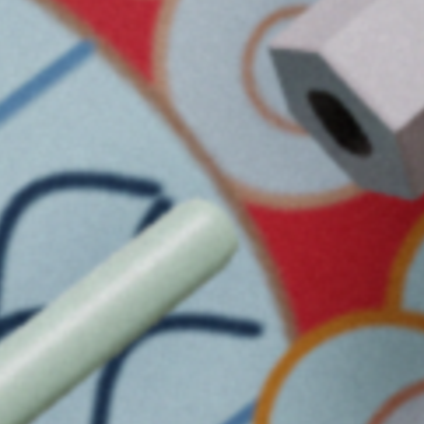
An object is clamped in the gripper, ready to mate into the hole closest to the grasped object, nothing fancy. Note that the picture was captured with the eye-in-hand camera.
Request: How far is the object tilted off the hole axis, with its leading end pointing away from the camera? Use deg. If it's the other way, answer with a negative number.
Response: +6
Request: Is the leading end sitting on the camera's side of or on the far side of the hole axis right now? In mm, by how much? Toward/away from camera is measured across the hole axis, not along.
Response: far side, 0.1 mm
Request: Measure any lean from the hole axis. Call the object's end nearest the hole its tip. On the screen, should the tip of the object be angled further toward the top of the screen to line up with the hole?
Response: Yes
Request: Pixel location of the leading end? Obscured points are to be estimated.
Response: (223, 219)
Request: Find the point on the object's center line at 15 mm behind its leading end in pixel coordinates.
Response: (84, 328)
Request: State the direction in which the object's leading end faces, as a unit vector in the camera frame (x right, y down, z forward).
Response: [0.74, -0.60, 0.32]
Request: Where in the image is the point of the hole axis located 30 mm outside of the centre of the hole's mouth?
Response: (69, 359)
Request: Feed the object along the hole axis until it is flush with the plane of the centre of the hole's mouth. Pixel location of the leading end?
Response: (336, 120)
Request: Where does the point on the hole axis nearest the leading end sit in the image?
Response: (226, 222)
